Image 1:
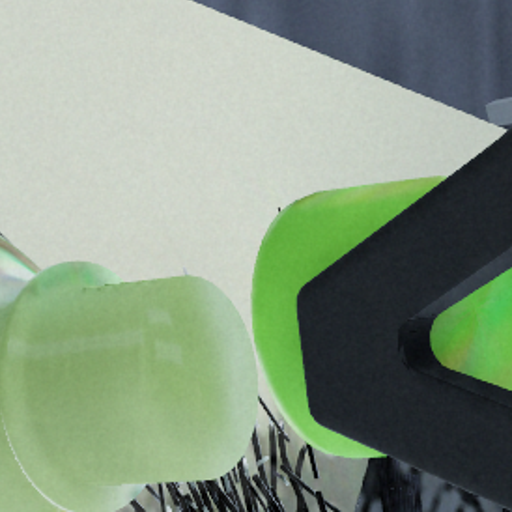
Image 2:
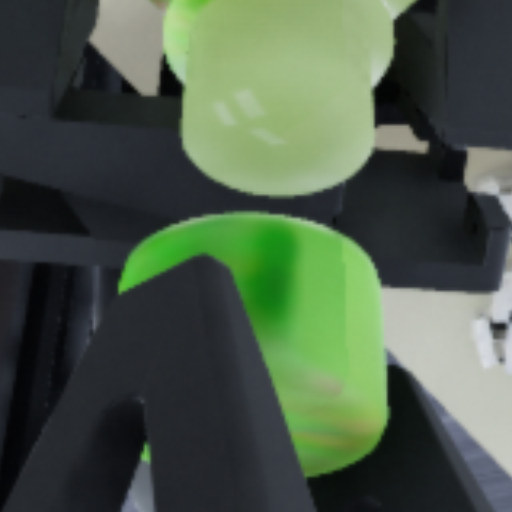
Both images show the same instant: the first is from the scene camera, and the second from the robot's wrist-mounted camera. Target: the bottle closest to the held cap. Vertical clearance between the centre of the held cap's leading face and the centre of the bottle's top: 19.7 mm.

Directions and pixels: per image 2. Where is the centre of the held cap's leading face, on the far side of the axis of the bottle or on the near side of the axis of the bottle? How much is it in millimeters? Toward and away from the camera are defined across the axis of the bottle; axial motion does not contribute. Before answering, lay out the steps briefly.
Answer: Image 2: leading end at [251, 284], bottle at [278, 138]
Image 1: leading end at [331, 325], bottle at [198, 376]
Let g be the gap along the axis, d the offset away from image 2's camera, and s the offset to the right in image 2
s ≈ -3.0 mm
In image 2 it looks 17.0 mm out along the axis: 0.76 g + 0.65 d + 0.01 s = 17.0
In image 1 it looks 15.5 mm out along the axis: 0.79 g - 0.45 d - 0.41 s = 15.5
Solving: g = 19.8 mm, d = 3.0 mm
Answer: Far side, 3.0 mm
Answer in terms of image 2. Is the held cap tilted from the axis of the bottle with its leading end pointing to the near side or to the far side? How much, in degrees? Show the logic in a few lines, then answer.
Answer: If it were straight, the held cap would be seen about 57° from end-on
It's seen about 59° from end-on
Its back end leans 59 - 57 = 2° to the far side, so its leading end points to the near side
Answer: Near side, 2°
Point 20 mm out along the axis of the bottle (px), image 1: [338, 362]
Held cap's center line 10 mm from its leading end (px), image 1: [404, 314]
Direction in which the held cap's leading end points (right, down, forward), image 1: [-0.74, 0.19, 0.64]
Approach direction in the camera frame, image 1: [-0.76, 0.17, 0.63]
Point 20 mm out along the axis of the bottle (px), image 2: [276, 272]
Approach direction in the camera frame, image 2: [-0.01, -0.80, 0.59]
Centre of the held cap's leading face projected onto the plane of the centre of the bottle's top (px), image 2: [254, 153]
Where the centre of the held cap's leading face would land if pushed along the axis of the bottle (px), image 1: [193, 341]
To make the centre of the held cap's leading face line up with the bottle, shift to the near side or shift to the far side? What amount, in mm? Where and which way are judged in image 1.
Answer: Far side, 0.2 mm
